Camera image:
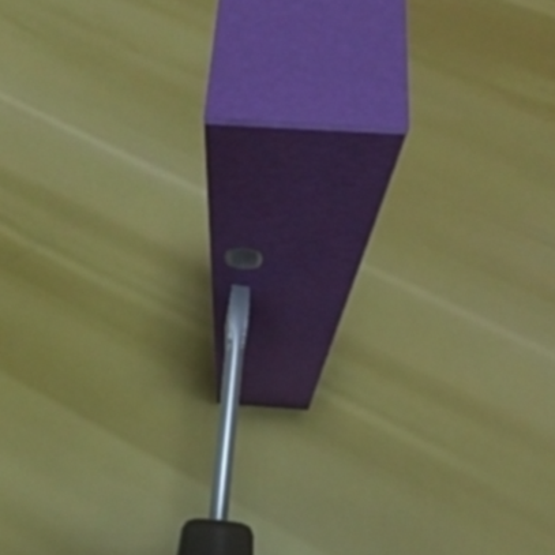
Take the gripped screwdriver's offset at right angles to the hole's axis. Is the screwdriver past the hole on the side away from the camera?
Yes
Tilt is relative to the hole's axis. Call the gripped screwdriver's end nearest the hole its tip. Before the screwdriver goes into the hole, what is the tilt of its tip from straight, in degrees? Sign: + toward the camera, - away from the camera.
+8°
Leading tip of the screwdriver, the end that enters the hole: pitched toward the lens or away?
Toward the lens
